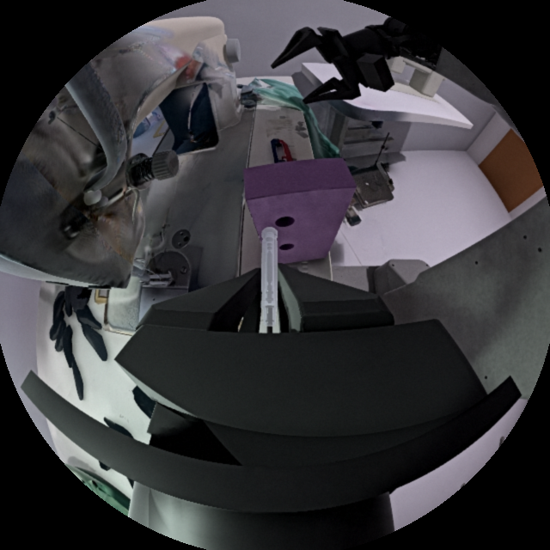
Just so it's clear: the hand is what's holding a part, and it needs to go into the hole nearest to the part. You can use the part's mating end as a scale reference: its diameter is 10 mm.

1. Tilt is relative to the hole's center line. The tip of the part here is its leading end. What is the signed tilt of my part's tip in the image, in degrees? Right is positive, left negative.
7°
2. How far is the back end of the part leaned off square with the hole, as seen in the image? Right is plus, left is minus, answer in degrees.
-7°
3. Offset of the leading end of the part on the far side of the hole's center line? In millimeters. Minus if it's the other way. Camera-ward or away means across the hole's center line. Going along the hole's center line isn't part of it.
4
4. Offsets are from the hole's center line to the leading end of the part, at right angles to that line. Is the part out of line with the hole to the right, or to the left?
left
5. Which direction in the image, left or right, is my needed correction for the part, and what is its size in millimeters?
Right, 10 mm
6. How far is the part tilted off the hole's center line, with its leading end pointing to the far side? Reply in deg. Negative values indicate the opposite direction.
2
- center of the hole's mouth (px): (284, 222)
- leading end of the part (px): (269, 229)
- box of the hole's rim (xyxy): [275, 216, 294, 226]
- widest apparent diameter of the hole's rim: 20 px
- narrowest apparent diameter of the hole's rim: 10 px
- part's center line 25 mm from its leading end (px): (269, 266)
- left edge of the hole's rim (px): (275, 223)
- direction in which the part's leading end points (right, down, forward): [-0.01, -0.95, 0.30]
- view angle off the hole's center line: 59°
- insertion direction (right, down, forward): [-0.13, -0.95, 0.28]
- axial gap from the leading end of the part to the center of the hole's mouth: 2 mm
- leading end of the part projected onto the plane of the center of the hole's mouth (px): (269, 227)
